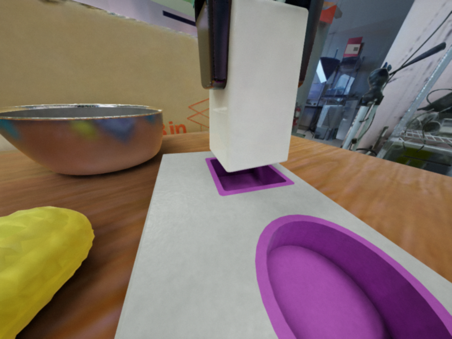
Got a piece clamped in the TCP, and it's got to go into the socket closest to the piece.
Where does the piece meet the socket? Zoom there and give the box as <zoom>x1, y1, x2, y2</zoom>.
<zoom>90, 0, 370, 280</zoom>
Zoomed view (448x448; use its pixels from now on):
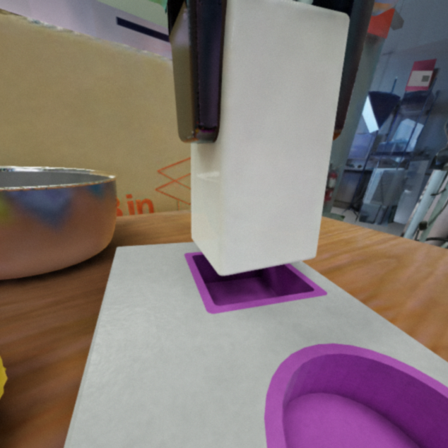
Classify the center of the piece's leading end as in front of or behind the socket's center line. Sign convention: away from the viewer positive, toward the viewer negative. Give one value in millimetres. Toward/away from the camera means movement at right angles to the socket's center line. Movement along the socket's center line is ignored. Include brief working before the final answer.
Bottom at x=246, y=247, socket at x=246, y=270
Gap along the axis ≈ 8.9 mm
Pushed straight in, it lands at x=244, y=268
Its miss has a component of 2.3 px away from the viewer
Scale that way ≈ 1.19 px/mm
Offset = 2.3 / 1.19 = 1.9 mm
Answer: 1.9
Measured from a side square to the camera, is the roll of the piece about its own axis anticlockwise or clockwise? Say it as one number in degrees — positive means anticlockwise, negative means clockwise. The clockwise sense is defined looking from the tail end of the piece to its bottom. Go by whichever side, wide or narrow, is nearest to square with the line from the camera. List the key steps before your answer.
Across its bottom, its midline runs from x=202, y=254 to x=285, y=241
Square to the camera, that would run from x=201, y=245 to x=294, y=249
So it's rolled about 28° anticlockwise
Answer: 28
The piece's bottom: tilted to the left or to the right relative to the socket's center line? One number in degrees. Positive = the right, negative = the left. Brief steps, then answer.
Bottom at x=246, y=247
50 mm back along its center line: x=257, y=69
If it were straight, that would be at x=269, y=69
The difference has a component of 12.0 px to the left
At about 3.88 px/mm, that's 12.0 / 3.88 = 3.1 mm
Its tail end leans asin(3.1 / 50) = 4° that way, so its bottom points to the right
Answer: 4
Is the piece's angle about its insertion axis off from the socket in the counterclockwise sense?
Yes.
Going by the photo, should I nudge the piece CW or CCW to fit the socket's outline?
Nudge it 3° CW.
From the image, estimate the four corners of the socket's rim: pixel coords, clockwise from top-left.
x=191, y=255, x=265, y=249, x=316, y=290, x=215, y=306
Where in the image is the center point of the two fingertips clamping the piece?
x=256, y=141
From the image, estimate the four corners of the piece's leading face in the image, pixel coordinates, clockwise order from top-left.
x=190, y=238, x=263, y=229, x=317, y=259, x=219, y=278
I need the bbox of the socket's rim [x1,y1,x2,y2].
[191, 249, 316, 306]
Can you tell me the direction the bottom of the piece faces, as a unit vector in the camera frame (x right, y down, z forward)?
[0.01, 0.87, 0.49]
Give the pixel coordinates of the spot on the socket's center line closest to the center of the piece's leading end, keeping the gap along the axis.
x=249, y=249
